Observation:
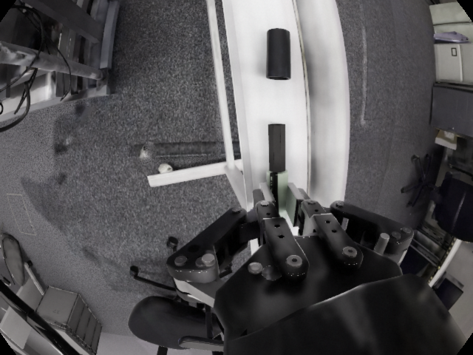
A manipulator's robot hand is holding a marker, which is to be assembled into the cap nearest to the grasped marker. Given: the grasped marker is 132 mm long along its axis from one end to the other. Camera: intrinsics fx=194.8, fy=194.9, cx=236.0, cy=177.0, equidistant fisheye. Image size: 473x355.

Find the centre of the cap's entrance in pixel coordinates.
[278, 78]
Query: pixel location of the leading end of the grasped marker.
[276, 124]
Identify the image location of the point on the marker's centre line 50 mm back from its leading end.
[277, 186]
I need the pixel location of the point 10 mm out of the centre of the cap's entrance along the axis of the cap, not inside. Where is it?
[278, 91]
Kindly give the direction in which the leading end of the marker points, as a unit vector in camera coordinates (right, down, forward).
[-0.07, -0.94, -0.33]
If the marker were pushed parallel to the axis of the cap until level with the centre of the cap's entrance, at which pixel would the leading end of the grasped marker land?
[278, 77]
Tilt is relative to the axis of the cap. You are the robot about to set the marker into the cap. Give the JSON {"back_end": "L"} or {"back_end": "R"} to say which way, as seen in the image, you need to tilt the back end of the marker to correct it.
{"back_end": "L"}
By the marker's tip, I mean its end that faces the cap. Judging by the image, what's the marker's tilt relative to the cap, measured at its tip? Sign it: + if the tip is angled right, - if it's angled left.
-4.8°
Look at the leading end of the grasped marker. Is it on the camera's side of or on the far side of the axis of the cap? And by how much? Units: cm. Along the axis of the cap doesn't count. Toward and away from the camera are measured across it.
Unclear from this view: probably between 1.50 cm to the camera's side and 0.50 cm to the far side. A closer look or another angle would help.
